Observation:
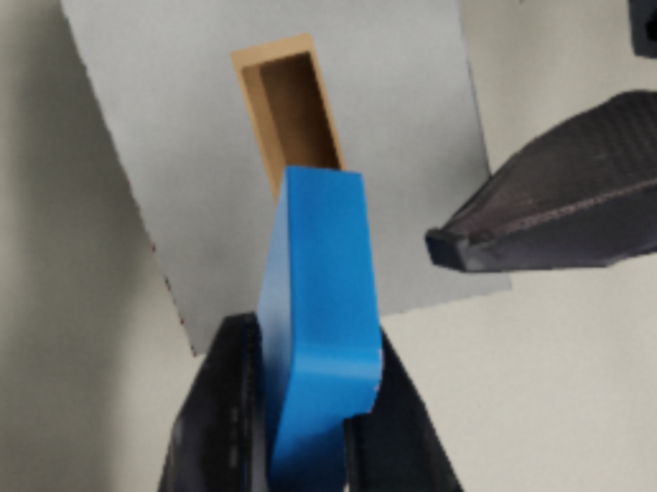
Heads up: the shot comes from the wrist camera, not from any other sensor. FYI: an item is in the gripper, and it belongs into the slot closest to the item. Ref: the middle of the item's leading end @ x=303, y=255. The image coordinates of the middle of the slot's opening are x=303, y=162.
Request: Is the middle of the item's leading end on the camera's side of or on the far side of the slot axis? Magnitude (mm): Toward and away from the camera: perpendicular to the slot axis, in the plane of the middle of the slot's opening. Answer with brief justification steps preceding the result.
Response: Leading end at x=303, y=255, slot at x=303, y=162
Gap along the axis ≈ 22.5 mm
Pushed straight in, it lands at x=301, y=175
Its miss has a component of 13.6 px away from the camera
Scale that way ≈ 6.1 px/mm
Offset = 13.6 / 6.1 = 2.2 mm
Final answer: far side, 2.2 mm

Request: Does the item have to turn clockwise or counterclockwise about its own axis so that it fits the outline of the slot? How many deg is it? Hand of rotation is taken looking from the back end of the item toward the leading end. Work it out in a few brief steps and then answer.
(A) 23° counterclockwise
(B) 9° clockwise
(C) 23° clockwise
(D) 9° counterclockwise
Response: Across its leading end, its midline runs from x=267, y=252 to x=338, y=259
Matched to the slot, that would run from x=268, y=262 to x=338, y=248
So it's rolled about 23° clockwise
Final answer: A

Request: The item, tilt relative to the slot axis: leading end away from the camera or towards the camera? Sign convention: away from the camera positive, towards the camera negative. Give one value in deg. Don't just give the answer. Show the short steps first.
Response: If it were straight, the item would be seen about 31° from end-on
It's seen about 44° from end-on
Its back end leans 44 - 31 = 13° away from the camera, so its leading end points towards the camera
Final answer: -13

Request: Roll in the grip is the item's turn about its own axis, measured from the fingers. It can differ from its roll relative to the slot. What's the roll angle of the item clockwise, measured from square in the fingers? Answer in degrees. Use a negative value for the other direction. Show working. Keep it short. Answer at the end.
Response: Across its leading end, its midline runs from x=267, y=252 to x=338, y=259
Square in the fingers, that would run from x=267, y=258 to x=339, y=252
So it's rolled about 14° clockwise
Final answer: 14
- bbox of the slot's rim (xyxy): [239, 50, 362, 262]
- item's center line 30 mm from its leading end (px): x=311, y=446
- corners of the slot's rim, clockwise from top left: x=239, y=67, x=309, y=50, x=362, y=248, x=298, y=262
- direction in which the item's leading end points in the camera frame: [-0.01, -0.69, 0.73]
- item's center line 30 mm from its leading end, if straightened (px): x=306, y=404
